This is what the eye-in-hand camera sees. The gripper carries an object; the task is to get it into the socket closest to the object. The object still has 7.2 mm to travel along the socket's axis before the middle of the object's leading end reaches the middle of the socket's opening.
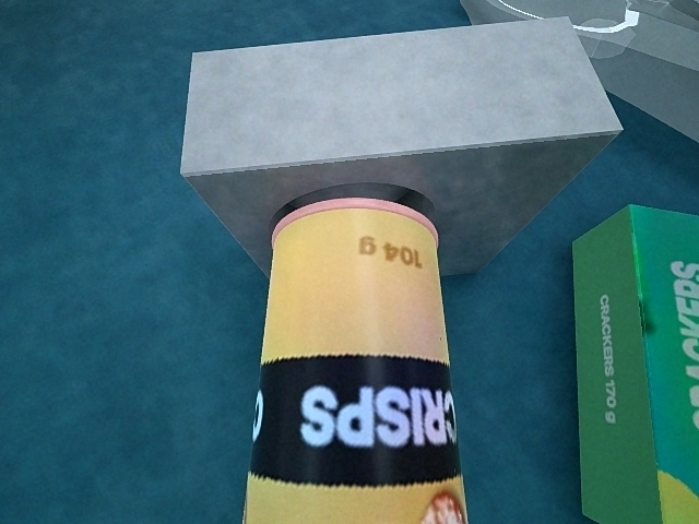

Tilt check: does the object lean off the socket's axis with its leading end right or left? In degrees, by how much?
5° right

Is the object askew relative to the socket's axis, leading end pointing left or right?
Right

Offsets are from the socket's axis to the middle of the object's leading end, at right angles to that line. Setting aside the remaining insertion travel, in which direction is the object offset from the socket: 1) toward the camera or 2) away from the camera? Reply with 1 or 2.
1

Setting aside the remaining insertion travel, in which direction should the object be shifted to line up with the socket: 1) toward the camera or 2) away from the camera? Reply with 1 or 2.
2

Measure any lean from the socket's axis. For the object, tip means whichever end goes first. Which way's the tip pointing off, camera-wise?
Away from the camera.

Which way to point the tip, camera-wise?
Toward the camera.
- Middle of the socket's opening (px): (352, 230)
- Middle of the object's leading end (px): (354, 244)
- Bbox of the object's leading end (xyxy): [272, 196, 437, 275]
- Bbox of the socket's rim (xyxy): [268, 182, 436, 260]
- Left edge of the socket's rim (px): (271, 239)
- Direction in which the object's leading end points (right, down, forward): [0.01, -0.91, 0.42]
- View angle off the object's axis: 62°
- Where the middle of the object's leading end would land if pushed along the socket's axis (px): (352, 227)
